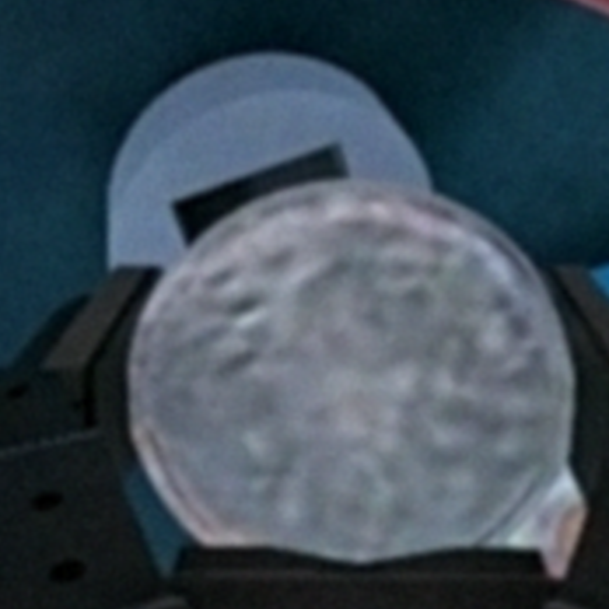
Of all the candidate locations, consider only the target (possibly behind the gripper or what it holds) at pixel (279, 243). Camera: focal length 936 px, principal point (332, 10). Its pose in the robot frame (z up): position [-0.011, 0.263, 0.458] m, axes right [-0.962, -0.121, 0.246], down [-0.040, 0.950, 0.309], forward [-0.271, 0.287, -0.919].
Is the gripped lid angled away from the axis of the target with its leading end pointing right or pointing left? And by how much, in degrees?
12° right
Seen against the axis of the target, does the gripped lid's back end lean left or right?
left
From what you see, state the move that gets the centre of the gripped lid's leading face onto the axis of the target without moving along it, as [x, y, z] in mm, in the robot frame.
[2.6, 0.9, 0.0]
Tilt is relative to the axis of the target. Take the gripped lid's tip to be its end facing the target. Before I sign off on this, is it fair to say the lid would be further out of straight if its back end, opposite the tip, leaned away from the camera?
No
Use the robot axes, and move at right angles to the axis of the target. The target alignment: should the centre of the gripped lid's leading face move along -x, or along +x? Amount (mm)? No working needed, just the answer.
2.6 mm +x
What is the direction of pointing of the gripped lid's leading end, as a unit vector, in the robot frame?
[-0.26, 0.08, -0.96]
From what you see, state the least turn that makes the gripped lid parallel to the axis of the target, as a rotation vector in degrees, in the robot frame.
[-5, -15, 0]
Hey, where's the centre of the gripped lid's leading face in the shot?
(349, 379)
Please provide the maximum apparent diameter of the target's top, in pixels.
335
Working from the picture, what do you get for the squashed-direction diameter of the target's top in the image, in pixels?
281
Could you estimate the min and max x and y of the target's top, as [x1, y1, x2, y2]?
[109, 92, 433, 382]
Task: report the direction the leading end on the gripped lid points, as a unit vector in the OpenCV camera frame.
[0.00, -0.21, 0.98]
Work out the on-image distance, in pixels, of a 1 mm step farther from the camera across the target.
4.8
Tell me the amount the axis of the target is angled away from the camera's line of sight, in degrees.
34
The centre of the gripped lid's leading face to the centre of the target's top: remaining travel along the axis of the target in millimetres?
37.4 mm
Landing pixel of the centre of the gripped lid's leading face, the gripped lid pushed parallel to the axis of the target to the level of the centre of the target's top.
(294, 238)
